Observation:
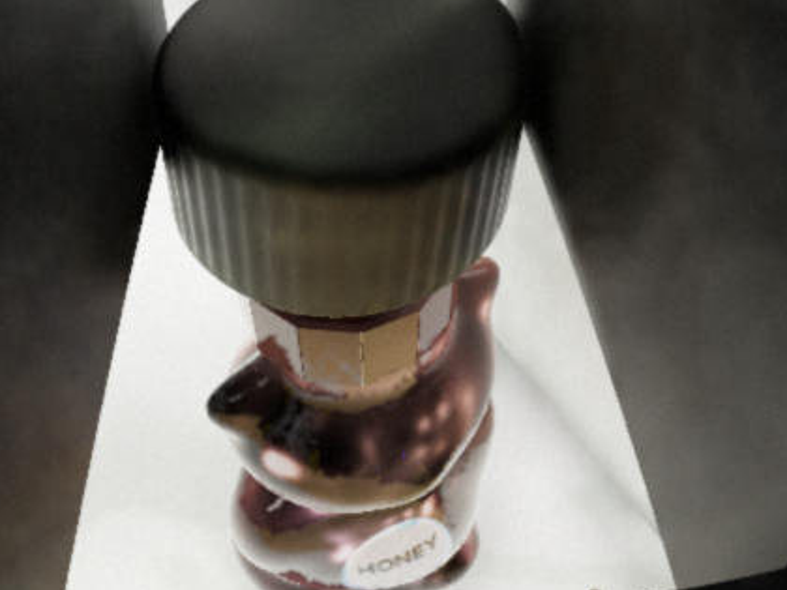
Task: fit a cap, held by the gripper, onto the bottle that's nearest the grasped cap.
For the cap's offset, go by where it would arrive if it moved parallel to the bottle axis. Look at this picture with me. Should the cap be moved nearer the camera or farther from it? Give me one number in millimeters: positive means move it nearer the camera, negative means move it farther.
-15.1 mm
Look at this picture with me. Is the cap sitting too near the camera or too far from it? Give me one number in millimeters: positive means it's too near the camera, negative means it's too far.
+15.1 mm
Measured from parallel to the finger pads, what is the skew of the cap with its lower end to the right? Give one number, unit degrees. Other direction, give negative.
0
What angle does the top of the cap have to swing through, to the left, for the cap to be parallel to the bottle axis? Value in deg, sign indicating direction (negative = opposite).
1
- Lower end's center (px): (341, 175)
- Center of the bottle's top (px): (343, 237)
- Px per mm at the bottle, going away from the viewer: 5.3
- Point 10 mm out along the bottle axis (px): (341, 193)
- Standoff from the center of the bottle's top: 30.8 mm
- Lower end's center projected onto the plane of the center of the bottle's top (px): (349, 322)
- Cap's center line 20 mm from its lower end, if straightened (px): (333, 38)
